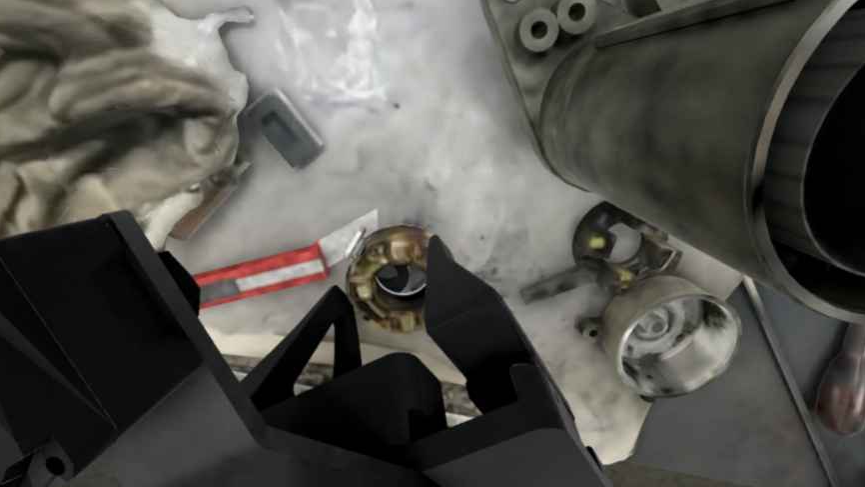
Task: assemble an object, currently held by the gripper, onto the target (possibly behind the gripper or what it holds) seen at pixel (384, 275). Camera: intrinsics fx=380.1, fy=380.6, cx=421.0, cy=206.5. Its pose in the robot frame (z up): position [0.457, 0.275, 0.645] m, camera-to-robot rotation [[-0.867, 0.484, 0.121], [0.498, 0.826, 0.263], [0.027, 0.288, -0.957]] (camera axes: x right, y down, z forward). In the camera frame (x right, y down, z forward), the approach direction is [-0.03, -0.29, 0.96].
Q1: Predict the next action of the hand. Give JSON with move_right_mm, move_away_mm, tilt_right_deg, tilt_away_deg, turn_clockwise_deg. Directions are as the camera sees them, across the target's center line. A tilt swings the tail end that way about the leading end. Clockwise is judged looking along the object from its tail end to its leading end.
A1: {"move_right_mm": -9.2, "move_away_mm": 6.9, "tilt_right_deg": 0, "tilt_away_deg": -6, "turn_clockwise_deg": 0}
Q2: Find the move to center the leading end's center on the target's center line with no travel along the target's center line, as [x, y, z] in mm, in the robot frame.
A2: [11.5, 0.1, 0.0]
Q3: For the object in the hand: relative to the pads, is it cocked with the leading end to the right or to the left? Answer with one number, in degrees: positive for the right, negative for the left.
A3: -0.6
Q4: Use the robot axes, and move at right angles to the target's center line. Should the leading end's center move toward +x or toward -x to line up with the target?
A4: +x
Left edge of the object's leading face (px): [351, 266]
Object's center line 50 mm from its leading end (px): [400, 340]
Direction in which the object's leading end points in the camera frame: [-0.02, -0.39, 0.92]
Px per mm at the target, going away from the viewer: 1.7
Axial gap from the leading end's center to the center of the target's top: 6.4 mm
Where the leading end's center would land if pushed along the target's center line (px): [403, 265]
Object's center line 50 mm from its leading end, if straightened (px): [400, 328]
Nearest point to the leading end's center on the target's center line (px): [383, 281]
